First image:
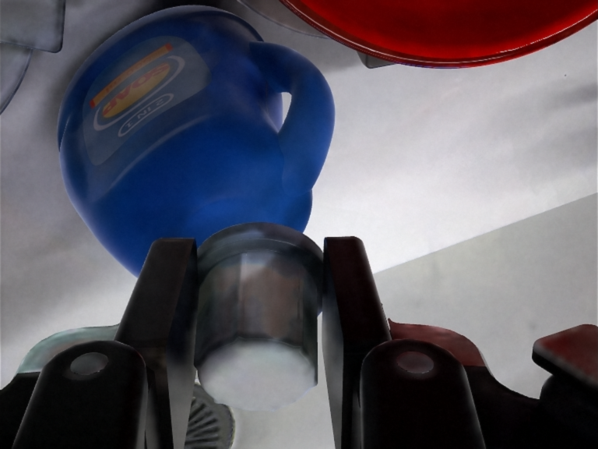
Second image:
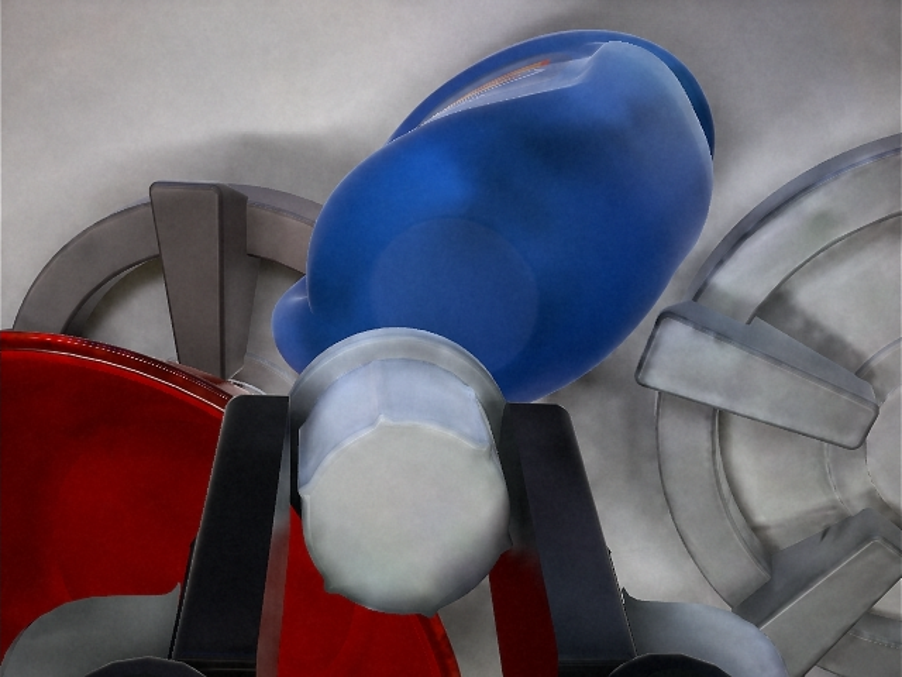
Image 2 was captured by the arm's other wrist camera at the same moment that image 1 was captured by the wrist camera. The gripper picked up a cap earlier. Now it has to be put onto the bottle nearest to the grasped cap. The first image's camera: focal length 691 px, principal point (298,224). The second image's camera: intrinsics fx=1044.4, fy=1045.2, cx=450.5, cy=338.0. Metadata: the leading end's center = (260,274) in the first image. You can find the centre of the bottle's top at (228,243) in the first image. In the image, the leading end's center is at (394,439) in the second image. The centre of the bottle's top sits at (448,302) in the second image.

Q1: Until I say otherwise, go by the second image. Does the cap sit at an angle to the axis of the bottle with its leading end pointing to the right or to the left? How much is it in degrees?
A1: 19 degrees left
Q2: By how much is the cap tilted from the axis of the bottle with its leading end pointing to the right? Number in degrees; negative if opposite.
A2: -19
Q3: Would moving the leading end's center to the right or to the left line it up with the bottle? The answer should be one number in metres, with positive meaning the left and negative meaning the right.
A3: 0.000
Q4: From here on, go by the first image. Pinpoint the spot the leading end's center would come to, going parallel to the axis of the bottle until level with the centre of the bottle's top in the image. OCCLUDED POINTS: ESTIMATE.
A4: (226,211)
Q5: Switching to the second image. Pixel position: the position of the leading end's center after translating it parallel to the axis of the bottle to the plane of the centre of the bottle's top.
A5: (445,360)
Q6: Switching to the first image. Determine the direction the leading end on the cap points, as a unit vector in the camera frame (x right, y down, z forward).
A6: [-0.02, -0.64, 0.77]
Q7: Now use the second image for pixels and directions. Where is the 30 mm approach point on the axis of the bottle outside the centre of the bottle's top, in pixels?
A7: (384,390)
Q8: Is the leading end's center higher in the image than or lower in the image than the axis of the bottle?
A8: Lower
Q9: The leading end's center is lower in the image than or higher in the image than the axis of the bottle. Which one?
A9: Lower
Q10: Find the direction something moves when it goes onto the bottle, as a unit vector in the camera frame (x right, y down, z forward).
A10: [0.22, -0.34, 0.91]
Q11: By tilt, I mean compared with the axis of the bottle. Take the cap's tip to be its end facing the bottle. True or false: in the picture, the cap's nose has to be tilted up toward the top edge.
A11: True
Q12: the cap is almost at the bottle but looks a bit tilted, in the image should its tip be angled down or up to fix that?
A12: its tip should be angled up.
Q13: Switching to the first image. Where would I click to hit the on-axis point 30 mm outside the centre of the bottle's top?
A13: (269,325)
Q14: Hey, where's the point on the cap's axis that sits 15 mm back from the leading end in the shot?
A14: (258,335)
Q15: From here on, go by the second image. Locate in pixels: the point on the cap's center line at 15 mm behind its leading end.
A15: (402,486)
